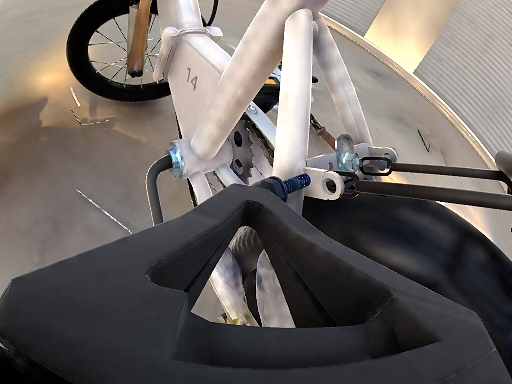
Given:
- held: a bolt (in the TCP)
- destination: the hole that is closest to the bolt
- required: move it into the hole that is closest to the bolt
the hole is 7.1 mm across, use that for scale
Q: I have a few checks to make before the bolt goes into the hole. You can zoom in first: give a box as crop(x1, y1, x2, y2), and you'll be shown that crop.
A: crop(260, 120, 360, 220)
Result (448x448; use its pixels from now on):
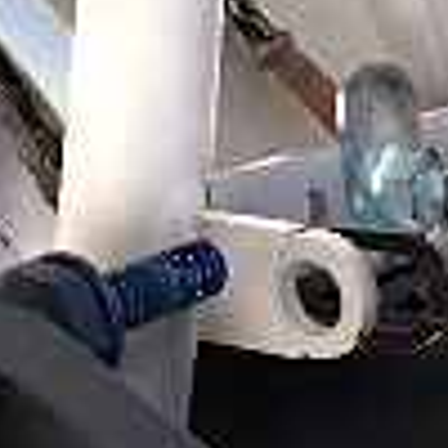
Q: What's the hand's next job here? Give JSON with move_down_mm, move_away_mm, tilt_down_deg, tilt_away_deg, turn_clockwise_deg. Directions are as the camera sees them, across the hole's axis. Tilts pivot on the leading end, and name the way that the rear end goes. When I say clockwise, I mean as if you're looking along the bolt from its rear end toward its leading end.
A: {"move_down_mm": 6.6, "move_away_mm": -6.2, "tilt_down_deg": 0, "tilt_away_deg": -1, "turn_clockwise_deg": 0}
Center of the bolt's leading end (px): (204, 267)
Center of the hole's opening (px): (310, 298)
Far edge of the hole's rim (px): (282, 309)
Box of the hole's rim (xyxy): [279, 261, 341, 334]
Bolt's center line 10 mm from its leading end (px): (131, 296)
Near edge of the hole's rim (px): (338, 287)
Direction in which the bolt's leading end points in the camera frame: [0.77, -0.28, 0.57]
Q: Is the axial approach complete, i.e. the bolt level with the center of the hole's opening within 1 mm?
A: No
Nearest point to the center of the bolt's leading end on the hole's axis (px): (277, 313)
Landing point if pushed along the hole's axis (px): (238, 254)
